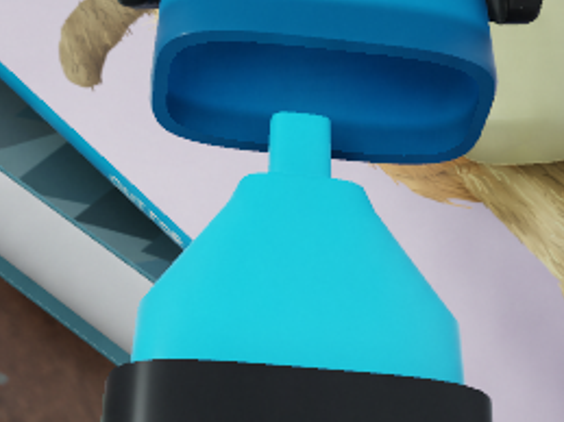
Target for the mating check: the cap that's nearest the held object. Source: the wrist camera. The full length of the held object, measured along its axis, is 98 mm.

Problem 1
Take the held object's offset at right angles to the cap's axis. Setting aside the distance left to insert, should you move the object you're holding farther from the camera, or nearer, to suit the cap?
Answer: Nearer

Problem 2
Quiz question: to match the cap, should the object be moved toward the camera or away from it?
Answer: Toward it

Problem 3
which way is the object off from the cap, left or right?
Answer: left

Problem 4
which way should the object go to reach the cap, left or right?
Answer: right

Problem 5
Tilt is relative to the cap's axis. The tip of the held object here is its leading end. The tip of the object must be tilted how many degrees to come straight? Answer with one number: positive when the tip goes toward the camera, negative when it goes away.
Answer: -8°

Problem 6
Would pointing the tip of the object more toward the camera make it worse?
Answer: Yes

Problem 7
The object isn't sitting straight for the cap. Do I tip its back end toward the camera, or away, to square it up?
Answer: Toward
